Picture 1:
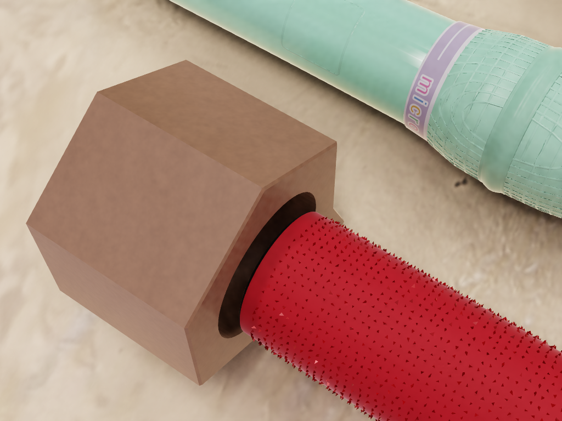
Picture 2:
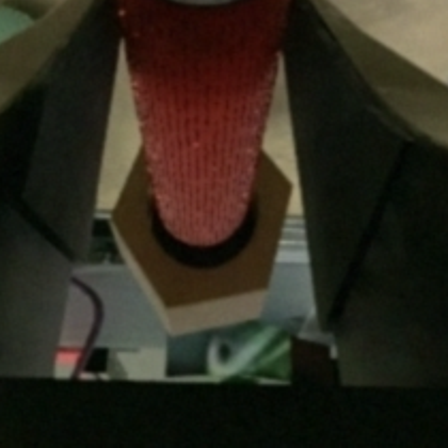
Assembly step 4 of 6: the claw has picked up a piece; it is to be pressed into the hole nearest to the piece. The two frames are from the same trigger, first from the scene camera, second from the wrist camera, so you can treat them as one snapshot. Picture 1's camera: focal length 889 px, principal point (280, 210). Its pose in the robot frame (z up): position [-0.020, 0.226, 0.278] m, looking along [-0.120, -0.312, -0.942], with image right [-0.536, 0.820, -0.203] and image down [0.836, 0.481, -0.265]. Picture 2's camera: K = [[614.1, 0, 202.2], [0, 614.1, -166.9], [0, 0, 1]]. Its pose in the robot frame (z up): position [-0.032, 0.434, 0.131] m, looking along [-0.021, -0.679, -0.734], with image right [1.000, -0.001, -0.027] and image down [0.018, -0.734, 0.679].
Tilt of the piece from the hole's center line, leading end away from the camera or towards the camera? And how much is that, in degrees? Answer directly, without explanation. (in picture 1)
away, 3 degrees

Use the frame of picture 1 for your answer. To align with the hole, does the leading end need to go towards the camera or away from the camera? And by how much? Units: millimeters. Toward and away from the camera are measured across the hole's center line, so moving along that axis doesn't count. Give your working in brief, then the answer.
Picture 1: leading end at (279, 271), hole at (269, 265)
Picture 2: leading end at (202, 191), hole at (203, 201)
Let g be the gap along the axis, d the offset away from picture 1's camera, and s the offset downward in picture 1
s ≈ -0.3 mm
In picture 1 it looks 3.2 mm out along the axis: 0.96 g + 0.29 d = 3.2
In picture 2 it looks 3.6 mm out along the axis: 0.28 g + 0.96 d + 0.03 s = 3.6
Solving: g = 2.4 mm, d = 3.1 mm
Answer: towards, 3.1 mm

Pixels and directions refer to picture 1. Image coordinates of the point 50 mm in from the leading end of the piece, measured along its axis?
(440, 370)

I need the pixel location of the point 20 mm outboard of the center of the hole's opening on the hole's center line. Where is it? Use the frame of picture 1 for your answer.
(331, 304)

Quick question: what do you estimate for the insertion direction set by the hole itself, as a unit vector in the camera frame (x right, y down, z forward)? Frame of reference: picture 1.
[-0.82, -0.48, 0.31]

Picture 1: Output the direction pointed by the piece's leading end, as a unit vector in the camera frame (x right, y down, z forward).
[-0.81, -0.47, 0.36]

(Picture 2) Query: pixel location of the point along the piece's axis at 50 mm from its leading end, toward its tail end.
(202, 150)

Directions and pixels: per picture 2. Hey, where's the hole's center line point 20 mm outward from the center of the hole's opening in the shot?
(203, 184)

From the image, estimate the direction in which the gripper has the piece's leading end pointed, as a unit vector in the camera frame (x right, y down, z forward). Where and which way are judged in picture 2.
[0.00, 0.70, 0.71]

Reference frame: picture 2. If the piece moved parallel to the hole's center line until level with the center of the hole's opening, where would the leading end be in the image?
(202, 193)

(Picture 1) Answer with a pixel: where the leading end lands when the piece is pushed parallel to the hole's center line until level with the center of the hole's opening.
(272, 266)

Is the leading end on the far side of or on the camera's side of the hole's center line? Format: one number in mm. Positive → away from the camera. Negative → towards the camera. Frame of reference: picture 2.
3.0

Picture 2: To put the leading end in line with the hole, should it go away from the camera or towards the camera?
towards
